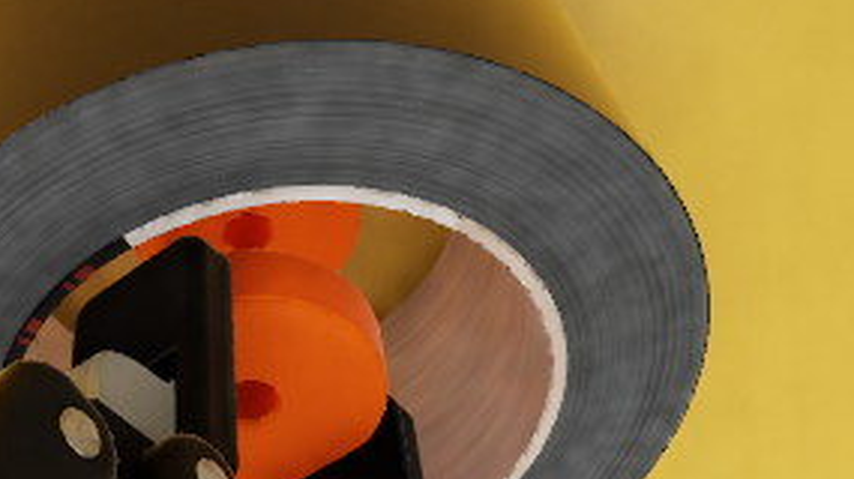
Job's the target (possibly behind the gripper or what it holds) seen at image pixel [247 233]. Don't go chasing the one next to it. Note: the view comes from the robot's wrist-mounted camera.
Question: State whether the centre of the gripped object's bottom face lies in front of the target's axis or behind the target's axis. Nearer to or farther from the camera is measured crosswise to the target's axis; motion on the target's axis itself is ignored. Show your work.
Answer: Leading end at [246, 350], target at [247, 233]
Gap along the axis ≈ 34.2 mm
Pushed straight on, it lands at [217, 201]
Its miss has a component of 38.0 px toward the viewer
Scale that way ≈ 5.06 px/mm
Offset = 38.0 / 5.06 = 7.5 mm
Answer: in front
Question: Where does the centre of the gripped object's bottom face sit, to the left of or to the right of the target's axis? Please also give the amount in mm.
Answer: 3.6 mm left
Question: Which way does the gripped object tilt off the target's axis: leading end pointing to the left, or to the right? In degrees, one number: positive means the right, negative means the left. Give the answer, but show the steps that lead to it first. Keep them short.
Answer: Leading end at [246, 350]
10 mm back along its center line: [249, 402]
If it were straight, that would be at [256, 402]
The difference has a component of 6.8 px to the left
At about 7.7 px/mm, that's 6.8 / 7.7 = 0.9 mm
Its back end leans asin(0.9 / 10) = 5° that way, so its leading end points to the right
Answer: 5
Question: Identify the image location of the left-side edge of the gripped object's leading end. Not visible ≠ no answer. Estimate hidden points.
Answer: [117, 368]
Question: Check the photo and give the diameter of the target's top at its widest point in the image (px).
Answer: 227
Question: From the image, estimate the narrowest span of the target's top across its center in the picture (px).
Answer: 177
